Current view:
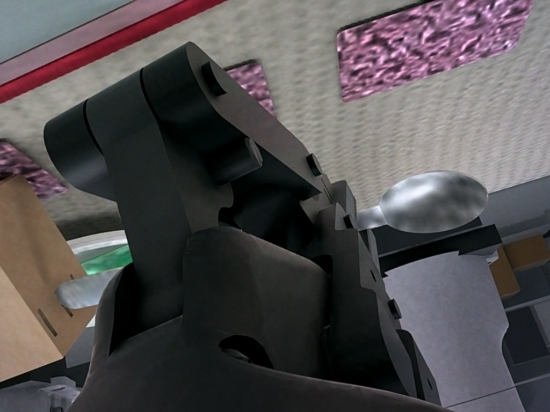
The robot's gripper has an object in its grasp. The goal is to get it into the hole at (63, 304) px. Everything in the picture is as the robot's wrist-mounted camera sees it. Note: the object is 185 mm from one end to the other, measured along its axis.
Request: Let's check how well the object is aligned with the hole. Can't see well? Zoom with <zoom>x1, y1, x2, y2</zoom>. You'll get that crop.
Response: <zoom>0, 210, 160, 370</zoom>
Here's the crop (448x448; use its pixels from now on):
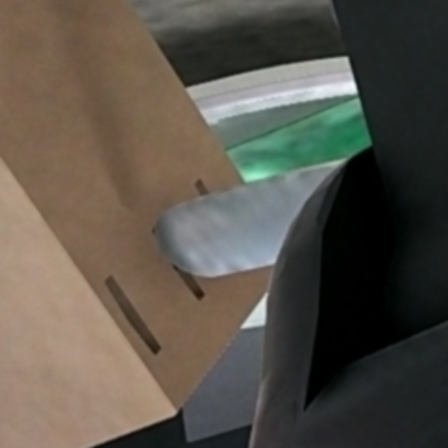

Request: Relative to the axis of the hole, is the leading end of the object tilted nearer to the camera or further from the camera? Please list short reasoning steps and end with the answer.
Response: If it were straight, the object would be seen about 53° from end-on
It's seen about 35° from end-on
Its back end leans 53 - 35 = 18° nearer to the camera, so its leading end points further from the camera
So: Further

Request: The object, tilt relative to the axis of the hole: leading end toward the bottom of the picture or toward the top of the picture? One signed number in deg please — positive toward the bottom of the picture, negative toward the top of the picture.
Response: -5

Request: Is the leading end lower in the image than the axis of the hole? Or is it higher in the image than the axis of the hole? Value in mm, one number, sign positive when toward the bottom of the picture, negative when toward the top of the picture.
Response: -2.9

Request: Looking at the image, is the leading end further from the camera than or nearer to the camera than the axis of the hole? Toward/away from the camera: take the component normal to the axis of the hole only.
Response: Nearer

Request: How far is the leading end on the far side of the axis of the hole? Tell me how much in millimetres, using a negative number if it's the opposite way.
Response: -9.6
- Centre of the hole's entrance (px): (177, 263)
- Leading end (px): (163, 249)
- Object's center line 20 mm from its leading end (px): (244, 228)
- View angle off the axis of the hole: 53 degrees
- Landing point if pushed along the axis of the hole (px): (133, 262)
